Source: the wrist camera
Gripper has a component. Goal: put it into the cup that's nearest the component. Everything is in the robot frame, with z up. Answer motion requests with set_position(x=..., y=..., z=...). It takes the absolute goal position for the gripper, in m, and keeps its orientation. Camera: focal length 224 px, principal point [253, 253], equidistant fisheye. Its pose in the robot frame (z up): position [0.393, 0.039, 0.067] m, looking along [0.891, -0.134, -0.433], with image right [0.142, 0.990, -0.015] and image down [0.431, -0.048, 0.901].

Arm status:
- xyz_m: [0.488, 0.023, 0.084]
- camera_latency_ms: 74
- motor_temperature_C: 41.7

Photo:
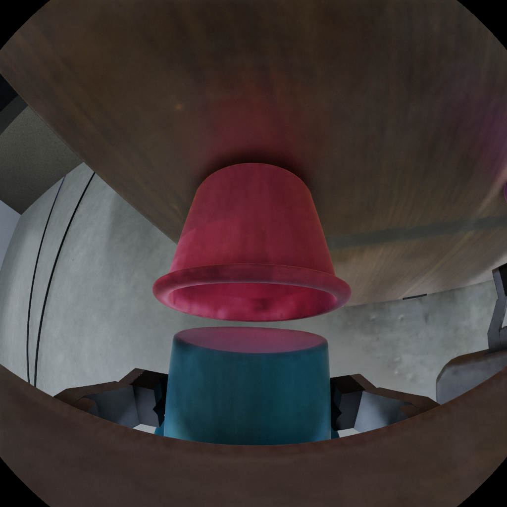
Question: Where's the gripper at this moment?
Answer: [0.488, 0.023, 0.084]
